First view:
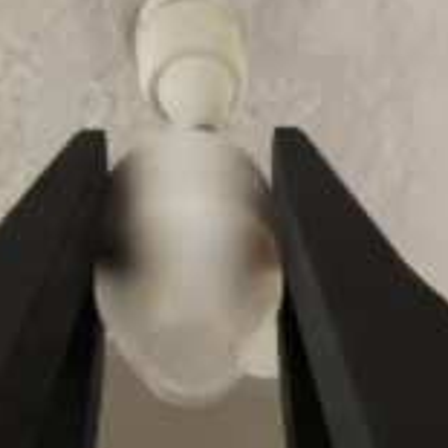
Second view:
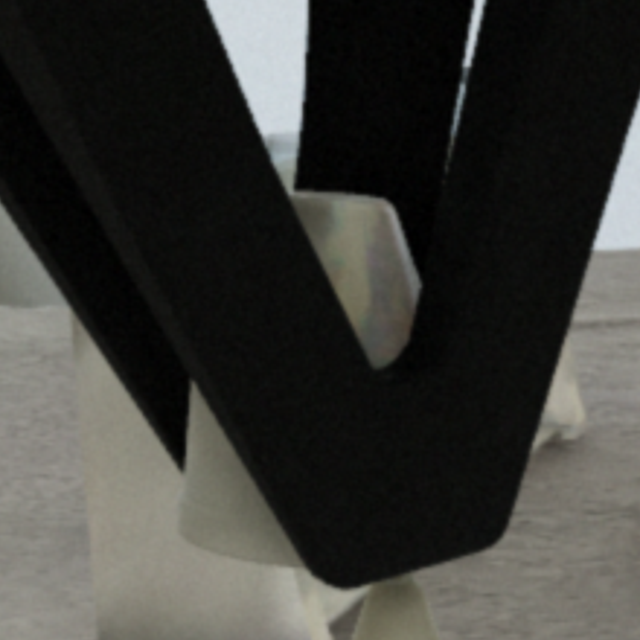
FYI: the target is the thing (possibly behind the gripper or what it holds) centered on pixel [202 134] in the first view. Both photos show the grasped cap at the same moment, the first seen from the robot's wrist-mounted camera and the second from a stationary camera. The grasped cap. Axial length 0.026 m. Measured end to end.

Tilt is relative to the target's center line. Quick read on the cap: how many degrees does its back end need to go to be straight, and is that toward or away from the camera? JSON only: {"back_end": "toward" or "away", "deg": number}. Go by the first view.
{"back_end": "away", "deg": 9}
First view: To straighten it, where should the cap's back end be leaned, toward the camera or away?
It should be leaned away from the camera.
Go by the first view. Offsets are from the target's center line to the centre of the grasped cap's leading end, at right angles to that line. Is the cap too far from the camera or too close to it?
Too far from the camera, by 6.8 mm.
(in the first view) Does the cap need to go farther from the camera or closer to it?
Closer to the camera, by 6.8 mm.
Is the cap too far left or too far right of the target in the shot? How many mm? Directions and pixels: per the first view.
Left, 2.5 mm
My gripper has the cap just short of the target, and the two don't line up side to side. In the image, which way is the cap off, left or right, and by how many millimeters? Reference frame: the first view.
Left, 2.5 mm
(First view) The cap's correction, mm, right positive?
2.5 mm
